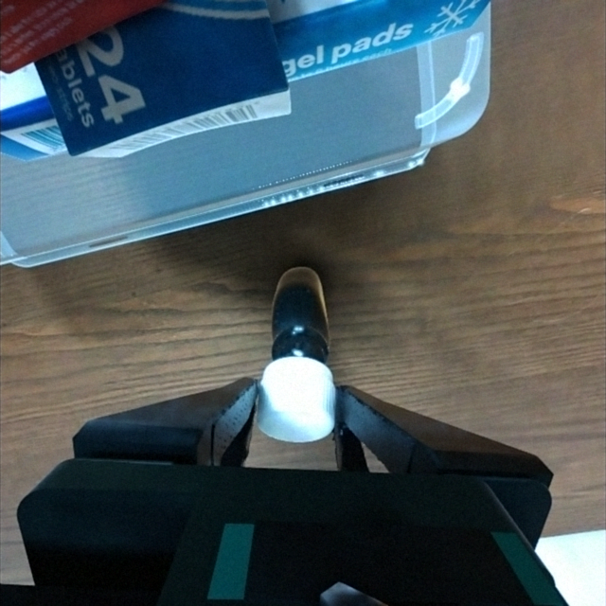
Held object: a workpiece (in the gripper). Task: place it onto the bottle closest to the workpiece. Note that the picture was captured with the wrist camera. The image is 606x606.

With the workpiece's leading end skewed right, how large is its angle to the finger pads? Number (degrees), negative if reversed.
1

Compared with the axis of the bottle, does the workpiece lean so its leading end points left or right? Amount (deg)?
0°

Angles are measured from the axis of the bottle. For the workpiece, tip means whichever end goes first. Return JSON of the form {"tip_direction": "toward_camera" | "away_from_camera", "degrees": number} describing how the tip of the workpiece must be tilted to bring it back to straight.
{"tip_direction": "away_from_camera", "degrees": 23}

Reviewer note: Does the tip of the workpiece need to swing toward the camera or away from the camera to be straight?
The tip needs to swing 23° away from the camera.

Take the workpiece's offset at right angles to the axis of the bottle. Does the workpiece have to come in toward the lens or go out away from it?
out

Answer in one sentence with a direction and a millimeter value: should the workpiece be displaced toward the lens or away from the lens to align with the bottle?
It should be displaced 4.9 mm away from the lens.
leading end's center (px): (298, 377)
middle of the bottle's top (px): (299, 369)
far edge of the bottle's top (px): (297, 391)
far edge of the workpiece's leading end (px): (297, 395)
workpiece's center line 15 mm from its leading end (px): (295, 410)
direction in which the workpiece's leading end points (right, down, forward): [0.04, -0.68, 0.73]
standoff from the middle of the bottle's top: 14.0 mm
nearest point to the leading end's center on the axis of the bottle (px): (298, 387)
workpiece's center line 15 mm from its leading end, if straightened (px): (296, 400)
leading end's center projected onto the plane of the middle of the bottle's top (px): (299, 360)
